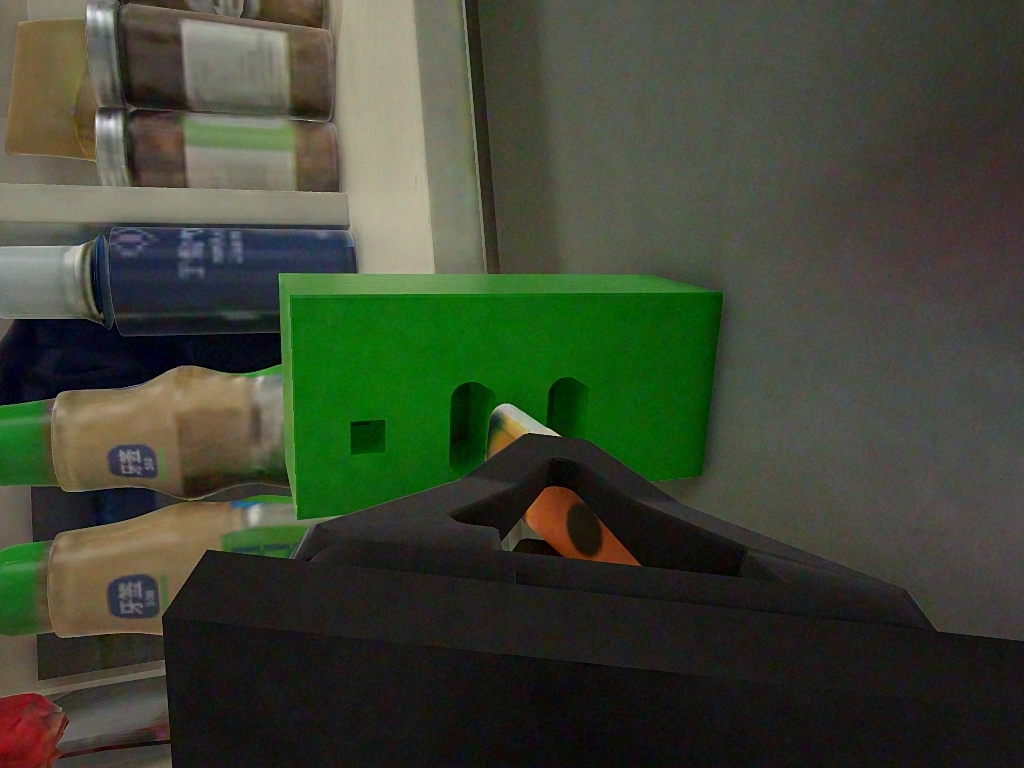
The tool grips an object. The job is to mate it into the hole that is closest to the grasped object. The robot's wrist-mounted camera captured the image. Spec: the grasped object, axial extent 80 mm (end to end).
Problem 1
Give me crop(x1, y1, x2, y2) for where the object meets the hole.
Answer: crop(380, 330, 650, 600)
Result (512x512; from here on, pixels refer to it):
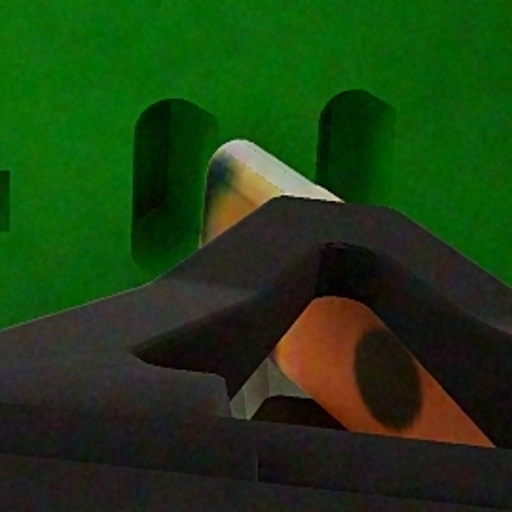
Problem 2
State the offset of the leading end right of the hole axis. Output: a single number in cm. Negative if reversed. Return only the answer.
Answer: 0.2
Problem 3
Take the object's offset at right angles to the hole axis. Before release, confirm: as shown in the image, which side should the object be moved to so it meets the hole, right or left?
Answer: Left
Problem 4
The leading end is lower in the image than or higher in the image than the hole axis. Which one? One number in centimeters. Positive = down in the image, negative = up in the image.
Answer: -0.1
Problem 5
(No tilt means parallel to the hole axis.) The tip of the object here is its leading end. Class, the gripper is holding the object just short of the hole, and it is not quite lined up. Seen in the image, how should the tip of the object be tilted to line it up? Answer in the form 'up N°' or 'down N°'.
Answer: down 8°
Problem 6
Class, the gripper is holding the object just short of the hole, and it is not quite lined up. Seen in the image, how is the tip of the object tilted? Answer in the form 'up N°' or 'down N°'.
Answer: up 8°
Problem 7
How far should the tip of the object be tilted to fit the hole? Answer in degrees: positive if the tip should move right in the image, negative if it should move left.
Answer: +14°
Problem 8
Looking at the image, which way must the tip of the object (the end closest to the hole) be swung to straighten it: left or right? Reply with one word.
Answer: right
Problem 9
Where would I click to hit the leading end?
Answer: (229, 218)
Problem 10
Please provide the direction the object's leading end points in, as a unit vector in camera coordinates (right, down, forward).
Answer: [-0.56, -0.36, 0.75]
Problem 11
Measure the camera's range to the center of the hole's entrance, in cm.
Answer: 18.5 cm
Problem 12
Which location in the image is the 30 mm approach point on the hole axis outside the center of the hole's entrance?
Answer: (254, 271)
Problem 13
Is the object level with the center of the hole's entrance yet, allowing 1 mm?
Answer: No
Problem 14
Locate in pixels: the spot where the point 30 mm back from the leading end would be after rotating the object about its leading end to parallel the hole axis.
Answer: (326, 315)
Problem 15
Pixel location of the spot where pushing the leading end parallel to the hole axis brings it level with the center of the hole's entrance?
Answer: (190, 180)
